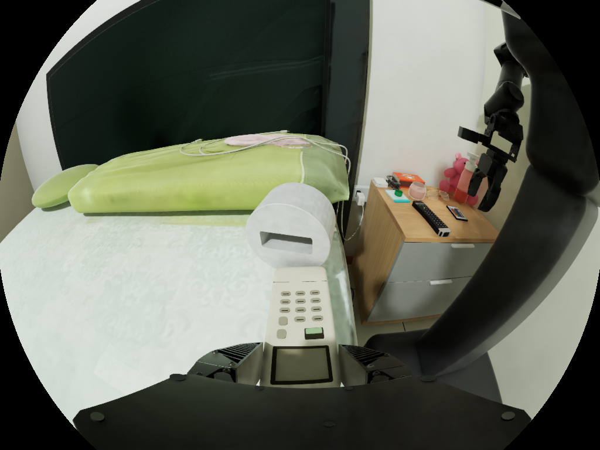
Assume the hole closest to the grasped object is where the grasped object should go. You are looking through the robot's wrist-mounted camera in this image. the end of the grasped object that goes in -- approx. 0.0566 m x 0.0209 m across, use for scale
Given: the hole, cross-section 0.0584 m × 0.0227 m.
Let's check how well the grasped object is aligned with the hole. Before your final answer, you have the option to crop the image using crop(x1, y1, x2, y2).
crop(190, 210, 400, 420)
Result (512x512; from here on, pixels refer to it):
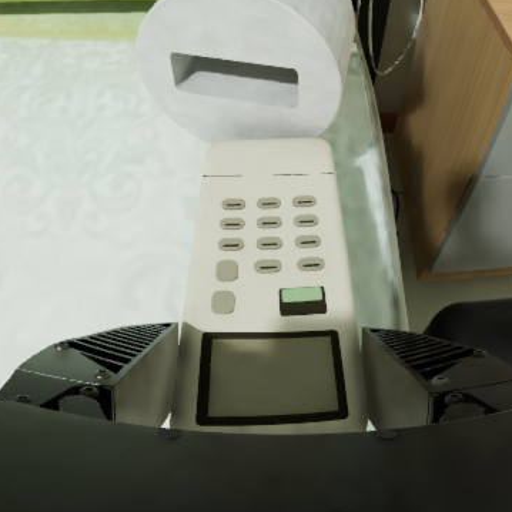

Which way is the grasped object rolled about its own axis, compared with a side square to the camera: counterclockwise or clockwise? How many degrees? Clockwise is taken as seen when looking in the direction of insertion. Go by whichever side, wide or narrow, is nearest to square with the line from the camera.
2° counterclockwise

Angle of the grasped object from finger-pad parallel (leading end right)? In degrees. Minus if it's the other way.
-1

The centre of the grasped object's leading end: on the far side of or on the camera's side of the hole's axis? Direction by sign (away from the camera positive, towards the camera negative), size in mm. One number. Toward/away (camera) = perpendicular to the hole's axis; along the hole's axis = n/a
+28

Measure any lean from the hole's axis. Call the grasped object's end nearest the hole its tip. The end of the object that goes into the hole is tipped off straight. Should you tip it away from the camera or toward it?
toward

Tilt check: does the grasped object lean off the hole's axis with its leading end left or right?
left

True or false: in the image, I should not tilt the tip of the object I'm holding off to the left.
True

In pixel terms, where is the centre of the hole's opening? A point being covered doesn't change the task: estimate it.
[233, 80]

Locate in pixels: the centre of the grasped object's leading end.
[269, 153]

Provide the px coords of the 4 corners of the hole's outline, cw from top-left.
[168, 51], [298, 69], [298, 109], [176, 90]

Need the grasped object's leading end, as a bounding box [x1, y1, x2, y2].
[214, 134, 322, 170]

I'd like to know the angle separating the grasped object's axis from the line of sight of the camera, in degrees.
40

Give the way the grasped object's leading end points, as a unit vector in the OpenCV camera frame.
[0.00, -0.45, 0.89]

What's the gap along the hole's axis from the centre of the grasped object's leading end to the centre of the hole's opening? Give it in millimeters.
7 mm

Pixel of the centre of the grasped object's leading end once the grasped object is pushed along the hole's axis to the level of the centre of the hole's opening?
[272, 142]

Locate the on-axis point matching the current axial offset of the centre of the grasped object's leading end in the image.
[228, 91]
